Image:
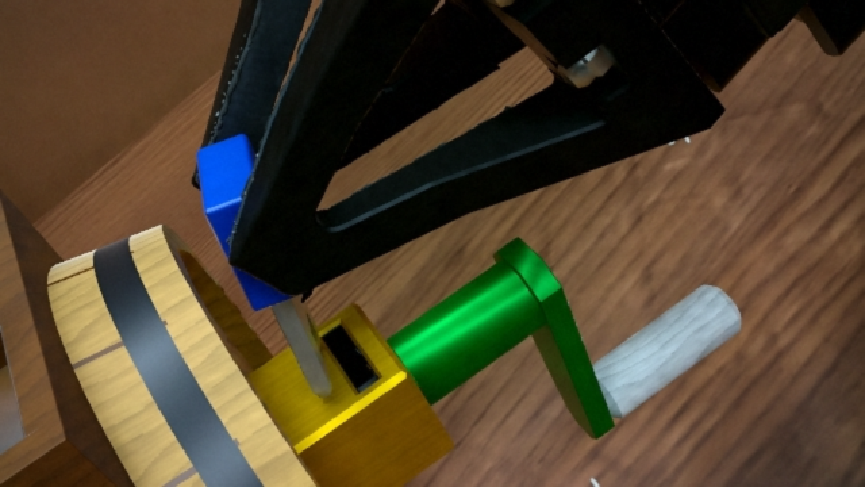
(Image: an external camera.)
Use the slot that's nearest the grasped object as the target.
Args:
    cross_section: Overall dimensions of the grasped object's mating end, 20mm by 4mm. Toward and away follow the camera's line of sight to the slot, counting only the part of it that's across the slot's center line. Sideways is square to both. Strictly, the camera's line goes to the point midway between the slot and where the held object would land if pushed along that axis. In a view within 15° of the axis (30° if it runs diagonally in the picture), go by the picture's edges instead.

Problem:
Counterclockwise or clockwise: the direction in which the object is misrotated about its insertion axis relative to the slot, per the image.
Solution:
clockwise
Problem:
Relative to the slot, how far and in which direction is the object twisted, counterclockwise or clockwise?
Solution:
It's twisted 12.4° clockwise.
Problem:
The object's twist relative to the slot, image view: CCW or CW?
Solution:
CW
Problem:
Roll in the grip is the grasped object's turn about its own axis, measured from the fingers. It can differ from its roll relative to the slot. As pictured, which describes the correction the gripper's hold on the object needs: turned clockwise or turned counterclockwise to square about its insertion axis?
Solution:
It needs to be turned counterclockwise.
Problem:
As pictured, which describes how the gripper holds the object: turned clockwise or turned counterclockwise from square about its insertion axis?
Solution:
It's held turned clockwise from square.
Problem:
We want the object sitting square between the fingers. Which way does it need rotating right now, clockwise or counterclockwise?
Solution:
It needs rotating counterclockwise, by 9.3°.
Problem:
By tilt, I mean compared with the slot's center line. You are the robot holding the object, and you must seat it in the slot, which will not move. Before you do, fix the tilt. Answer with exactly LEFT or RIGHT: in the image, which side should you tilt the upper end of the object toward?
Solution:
LEFT
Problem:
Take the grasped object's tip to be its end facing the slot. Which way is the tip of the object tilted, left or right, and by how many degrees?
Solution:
Left, 7.5 degrees
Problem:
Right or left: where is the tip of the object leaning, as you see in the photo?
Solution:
left
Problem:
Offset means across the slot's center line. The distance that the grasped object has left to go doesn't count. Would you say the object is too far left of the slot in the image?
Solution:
Yes
